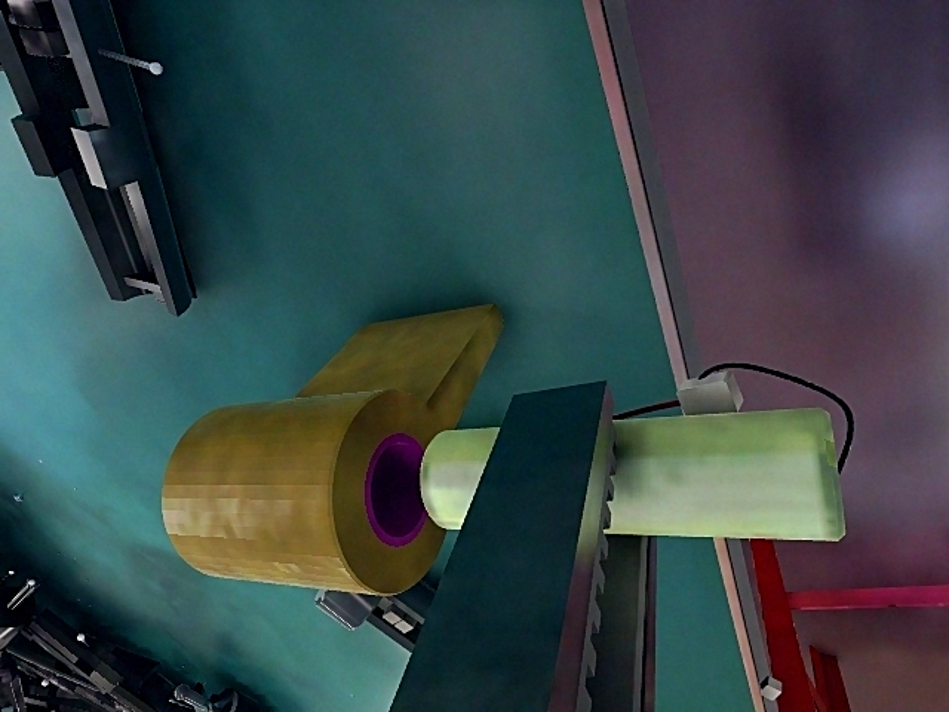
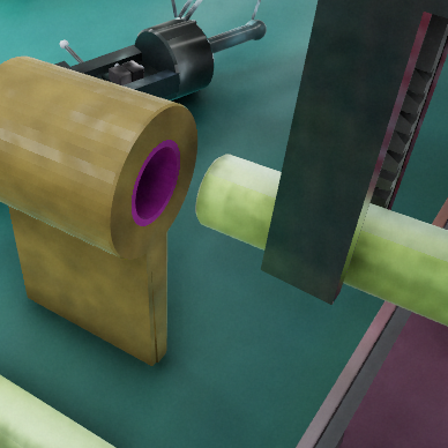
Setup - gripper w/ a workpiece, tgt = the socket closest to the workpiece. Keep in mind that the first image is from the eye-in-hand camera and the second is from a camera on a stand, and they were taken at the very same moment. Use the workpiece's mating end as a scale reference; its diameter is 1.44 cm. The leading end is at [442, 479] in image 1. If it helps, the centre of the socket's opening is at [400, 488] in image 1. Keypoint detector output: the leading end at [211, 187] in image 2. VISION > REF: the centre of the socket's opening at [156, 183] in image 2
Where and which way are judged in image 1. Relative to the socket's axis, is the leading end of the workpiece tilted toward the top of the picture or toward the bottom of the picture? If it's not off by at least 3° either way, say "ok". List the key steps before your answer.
Leading end at [442, 479]
50 mm back along its center line: [819, 472]
If it were straight, that would be at [820, 477]
The difference has a component of 4.4 px toward the top of the picture
At about 9.2 px/mm, that's 4.4 / 9.2 = 0.5 mm
Its back end leans asin(0.5 / 50) = 1° that way, so its leading end points toward the bottom of the picture
=> ok
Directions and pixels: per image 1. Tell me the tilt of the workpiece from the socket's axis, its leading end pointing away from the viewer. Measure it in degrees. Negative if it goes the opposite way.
0
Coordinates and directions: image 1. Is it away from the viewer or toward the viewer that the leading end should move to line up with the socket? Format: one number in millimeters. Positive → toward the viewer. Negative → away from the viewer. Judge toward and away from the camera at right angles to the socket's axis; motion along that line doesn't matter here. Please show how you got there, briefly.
Image 1: leading end at [442, 479], socket at [400, 488]
Image 2: leading end at [211, 187], socket at [156, 183]
Let g be the gap along the axis, d the offset away from image 1's camera, and s the offset downward in image 1
s ≈ -1.5 mm
In image 1 it looks 6.2 mm out along the axis: 0.8 g + 0.6 d + 0.01 s = 6.2
In image 2 it looks -3.0 mm across the axis (down is positive): 1.0 d - 0.03 s = -3.0
Solving: g = 10.1 mm, d = -3.0 mm
=> -3.0
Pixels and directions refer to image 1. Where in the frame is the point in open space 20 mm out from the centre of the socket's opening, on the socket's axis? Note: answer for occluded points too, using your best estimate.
[510, 489]
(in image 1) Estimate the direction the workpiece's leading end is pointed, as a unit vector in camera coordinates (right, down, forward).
[-0.87, 0.11, 0.48]
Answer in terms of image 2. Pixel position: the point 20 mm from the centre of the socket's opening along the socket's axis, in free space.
[251, 220]
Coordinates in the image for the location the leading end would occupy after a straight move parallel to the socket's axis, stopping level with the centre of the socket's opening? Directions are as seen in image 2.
[165, 170]
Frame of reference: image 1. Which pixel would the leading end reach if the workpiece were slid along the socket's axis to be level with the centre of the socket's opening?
[389, 479]
